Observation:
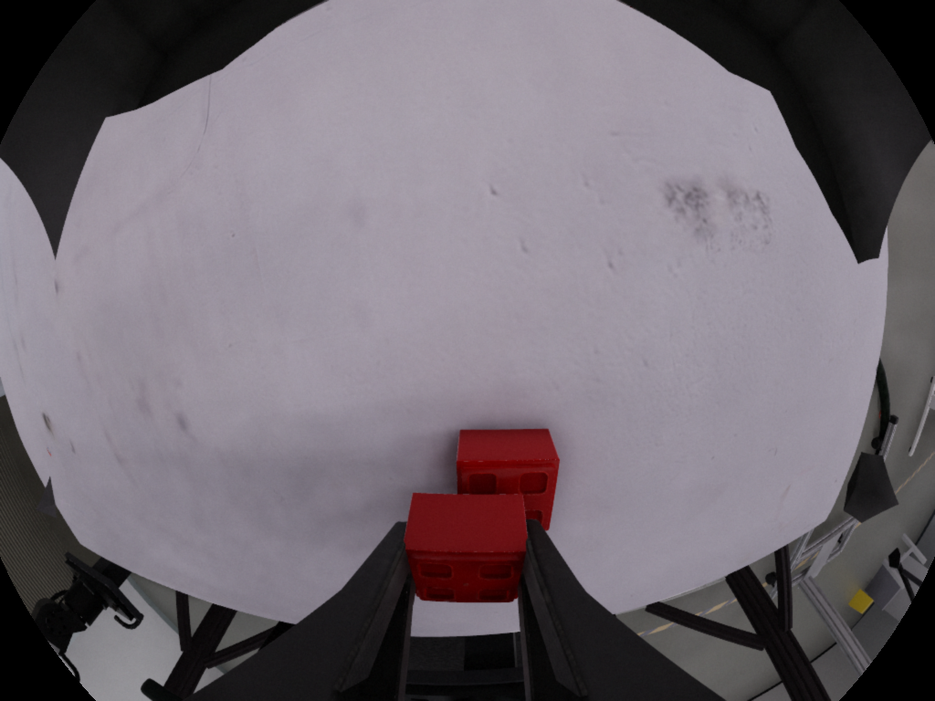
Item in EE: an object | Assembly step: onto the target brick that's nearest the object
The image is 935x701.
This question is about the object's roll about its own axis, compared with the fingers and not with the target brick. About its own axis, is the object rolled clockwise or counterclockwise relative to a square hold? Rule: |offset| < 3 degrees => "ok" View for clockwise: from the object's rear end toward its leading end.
ok
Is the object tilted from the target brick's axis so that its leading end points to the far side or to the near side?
Near side
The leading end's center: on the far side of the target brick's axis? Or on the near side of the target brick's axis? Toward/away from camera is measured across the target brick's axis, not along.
Far side
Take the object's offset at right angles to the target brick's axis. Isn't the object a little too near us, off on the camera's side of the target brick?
No
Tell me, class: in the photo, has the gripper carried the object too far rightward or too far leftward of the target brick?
It has carried it too far leftward.
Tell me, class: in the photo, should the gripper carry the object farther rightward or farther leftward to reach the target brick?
It should carry it farther rightward.
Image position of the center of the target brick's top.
(506, 503)
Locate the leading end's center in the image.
(467, 525)
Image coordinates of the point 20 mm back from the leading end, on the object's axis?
(466, 581)
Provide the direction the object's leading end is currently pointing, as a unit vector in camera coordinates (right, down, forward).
[0.03, -0.45, 0.89]
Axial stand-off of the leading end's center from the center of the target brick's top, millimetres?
5.3 mm
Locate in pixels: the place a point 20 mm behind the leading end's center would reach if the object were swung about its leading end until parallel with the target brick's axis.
(465, 575)
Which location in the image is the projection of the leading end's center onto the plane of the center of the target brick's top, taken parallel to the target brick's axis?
(468, 513)
